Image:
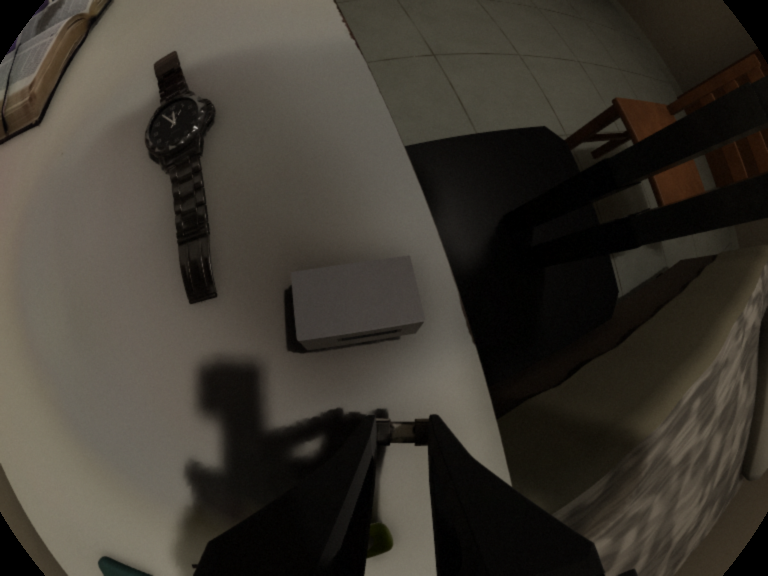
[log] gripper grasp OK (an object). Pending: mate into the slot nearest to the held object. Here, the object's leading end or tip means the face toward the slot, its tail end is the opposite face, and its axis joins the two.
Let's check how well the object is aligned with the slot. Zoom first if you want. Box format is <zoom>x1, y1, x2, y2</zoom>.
<zoom>280, 280, 460, 460</zoom>
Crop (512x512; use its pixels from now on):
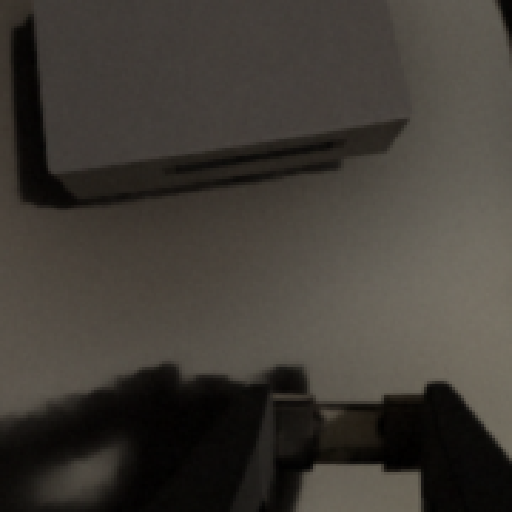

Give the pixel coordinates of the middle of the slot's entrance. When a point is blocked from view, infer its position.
(255, 157)

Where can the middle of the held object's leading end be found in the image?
(348, 394)

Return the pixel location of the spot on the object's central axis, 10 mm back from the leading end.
(347, 468)

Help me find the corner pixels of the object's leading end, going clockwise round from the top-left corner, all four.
(270, 392), (427, 393), (425, 395), (271, 394)

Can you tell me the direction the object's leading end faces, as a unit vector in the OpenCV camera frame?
[0.02, -0.87, 0.49]

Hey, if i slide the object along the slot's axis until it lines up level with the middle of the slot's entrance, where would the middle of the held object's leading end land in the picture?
(301, 153)

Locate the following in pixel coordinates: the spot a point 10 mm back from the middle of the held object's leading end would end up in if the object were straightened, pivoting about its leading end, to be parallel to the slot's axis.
(362, 466)

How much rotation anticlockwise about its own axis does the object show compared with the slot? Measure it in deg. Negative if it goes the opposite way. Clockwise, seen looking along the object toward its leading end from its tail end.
6

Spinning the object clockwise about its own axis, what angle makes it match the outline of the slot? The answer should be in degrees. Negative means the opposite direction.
6

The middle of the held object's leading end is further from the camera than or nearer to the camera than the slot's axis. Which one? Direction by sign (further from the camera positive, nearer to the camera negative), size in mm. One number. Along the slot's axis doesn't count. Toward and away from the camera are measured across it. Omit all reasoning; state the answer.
3

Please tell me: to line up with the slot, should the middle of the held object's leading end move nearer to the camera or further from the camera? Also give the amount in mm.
3 mm nearer

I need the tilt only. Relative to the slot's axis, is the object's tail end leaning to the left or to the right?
Left

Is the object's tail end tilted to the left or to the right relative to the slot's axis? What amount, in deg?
12° left

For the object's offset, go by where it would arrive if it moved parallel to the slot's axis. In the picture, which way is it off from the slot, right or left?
right

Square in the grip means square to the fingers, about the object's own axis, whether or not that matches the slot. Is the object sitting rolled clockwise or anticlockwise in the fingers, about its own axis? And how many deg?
1° clockwise

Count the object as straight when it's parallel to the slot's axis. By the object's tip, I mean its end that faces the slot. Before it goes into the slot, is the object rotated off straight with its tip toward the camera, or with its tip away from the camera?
It's rotated with its tip away from the camera.

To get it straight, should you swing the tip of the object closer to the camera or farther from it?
closer
